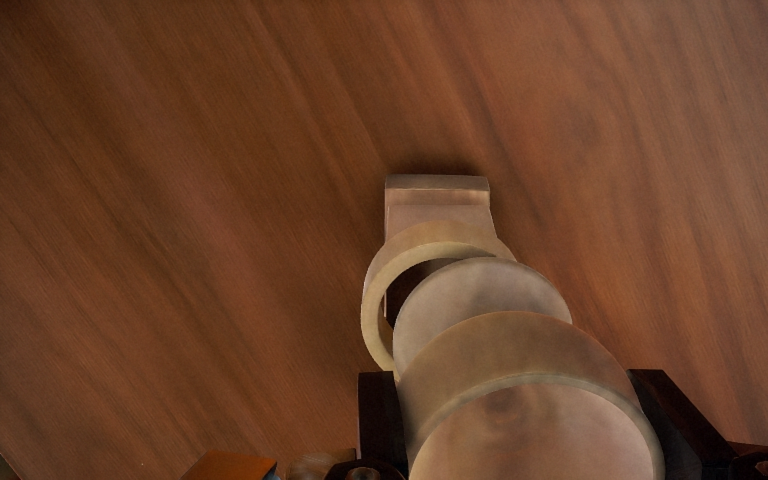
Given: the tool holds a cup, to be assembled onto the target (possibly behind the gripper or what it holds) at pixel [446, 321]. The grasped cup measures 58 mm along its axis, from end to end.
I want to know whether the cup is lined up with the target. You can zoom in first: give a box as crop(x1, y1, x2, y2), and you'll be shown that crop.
crop(260, 10, 730, 480)
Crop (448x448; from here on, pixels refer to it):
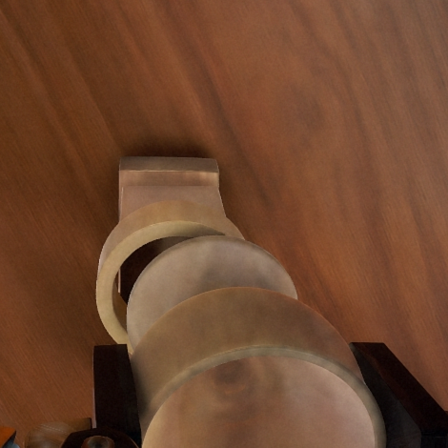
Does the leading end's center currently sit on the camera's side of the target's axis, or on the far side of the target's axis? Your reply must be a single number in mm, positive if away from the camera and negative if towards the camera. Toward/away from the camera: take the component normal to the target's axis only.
3.4
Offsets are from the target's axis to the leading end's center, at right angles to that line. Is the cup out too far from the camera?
Yes
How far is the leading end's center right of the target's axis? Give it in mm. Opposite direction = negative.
7.7
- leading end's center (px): [210, 312]
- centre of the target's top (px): [177, 297]
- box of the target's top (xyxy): [96, 221, 259, 367]
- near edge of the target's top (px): [167, 221]
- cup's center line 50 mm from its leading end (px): [250, 435]
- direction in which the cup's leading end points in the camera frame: [-0.04, -0.35, 0.93]
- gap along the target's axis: 3.5 mm
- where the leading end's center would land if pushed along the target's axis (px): [209, 305]
